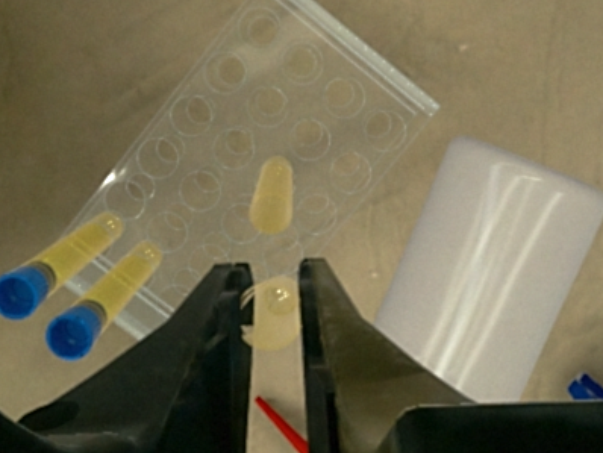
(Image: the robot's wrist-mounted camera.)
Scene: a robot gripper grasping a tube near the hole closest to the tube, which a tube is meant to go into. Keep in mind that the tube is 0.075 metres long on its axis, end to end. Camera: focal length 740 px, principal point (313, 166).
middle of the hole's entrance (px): (282, 255)
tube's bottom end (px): (281, 296)
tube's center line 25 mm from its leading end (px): (278, 301)
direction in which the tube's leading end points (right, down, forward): [-0.01, 0.13, 0.99]
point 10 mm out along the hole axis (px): (282, 263)
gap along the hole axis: 51 mm
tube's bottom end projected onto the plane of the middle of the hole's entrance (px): (284, 248)
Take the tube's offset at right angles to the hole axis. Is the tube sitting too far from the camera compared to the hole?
No
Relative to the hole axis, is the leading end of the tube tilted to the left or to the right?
right
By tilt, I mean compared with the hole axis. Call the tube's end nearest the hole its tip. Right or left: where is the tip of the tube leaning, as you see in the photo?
right
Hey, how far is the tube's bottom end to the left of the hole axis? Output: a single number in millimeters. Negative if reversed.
0
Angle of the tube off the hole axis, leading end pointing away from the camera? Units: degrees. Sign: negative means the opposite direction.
+15.8
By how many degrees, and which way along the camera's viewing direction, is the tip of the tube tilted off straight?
15.8° away from the camera
